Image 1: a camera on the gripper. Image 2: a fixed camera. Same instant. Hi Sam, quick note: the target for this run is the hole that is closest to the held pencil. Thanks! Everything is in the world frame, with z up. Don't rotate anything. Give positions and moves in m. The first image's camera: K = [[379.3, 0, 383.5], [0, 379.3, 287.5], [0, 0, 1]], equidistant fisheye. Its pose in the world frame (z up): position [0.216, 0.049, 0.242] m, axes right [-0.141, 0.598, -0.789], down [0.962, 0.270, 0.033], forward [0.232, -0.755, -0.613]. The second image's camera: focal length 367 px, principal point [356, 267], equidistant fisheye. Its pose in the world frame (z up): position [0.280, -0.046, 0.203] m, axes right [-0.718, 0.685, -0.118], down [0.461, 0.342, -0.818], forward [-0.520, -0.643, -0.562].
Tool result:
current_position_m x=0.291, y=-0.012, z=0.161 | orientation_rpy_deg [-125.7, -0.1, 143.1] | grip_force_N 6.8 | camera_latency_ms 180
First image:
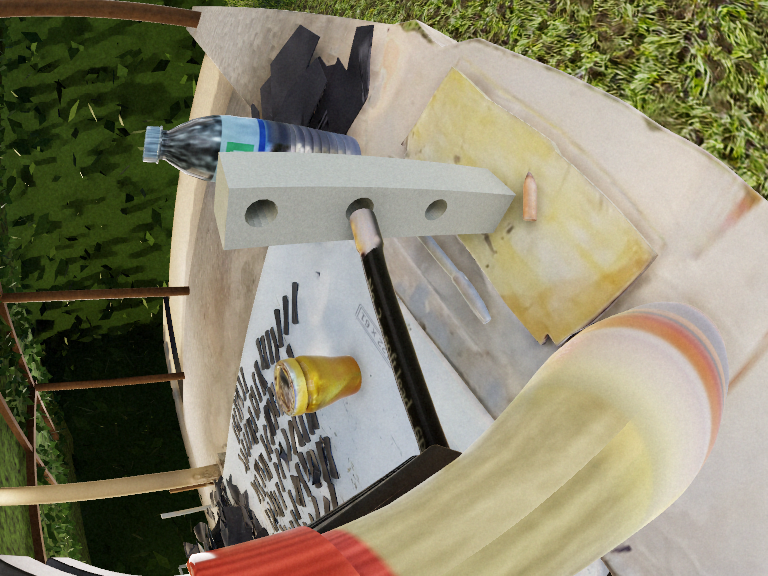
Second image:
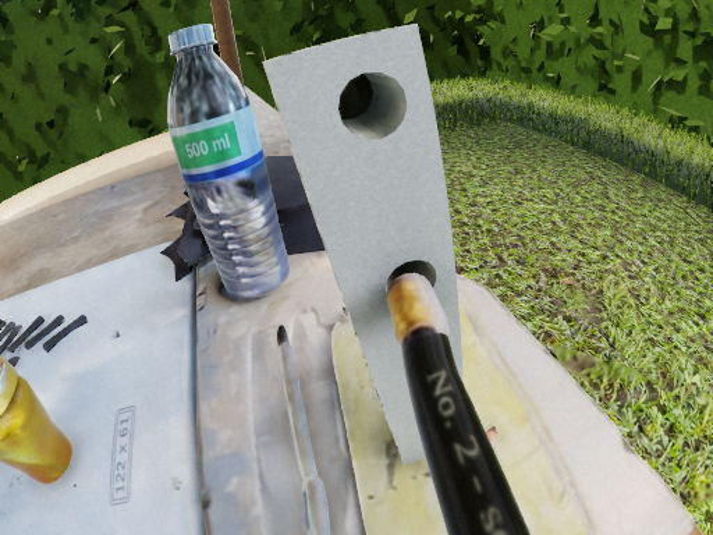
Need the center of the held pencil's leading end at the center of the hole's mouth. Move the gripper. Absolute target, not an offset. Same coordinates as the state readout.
x=0.288, y=-0.013, z=0.162
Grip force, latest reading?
6.8 N
